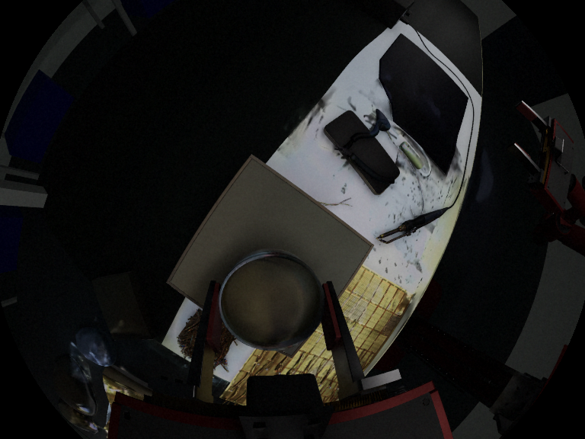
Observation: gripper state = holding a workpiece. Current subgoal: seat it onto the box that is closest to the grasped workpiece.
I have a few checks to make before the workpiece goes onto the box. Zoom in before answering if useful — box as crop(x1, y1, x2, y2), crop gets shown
crop(60, 99, 400, 439)
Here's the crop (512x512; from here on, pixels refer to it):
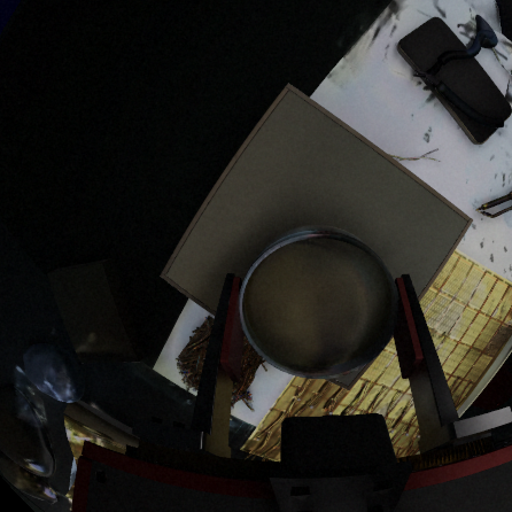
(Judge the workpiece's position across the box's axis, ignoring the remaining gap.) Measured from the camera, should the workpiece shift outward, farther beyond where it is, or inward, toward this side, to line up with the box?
Inward
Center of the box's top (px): (318, 253)
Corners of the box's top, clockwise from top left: (288, 81), (474, 220), (349, 391), (158, 276)
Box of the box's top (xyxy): [158, 81, 474, 391]
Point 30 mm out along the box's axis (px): (321, 268)
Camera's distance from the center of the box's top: 17.3 cm
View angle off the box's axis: 13°
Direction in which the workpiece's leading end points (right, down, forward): [-0.13, 0.00, 0.99]
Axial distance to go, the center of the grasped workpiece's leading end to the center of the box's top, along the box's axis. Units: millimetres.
Hard to tell from nearly end-on: roughly 2 to 20 mm. A side view would help.
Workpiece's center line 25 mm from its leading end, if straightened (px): (320, 310)
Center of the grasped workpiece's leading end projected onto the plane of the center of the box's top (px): (316, 283)
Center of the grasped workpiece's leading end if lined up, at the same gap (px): (319, 259)
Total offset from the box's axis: 17.3 mm
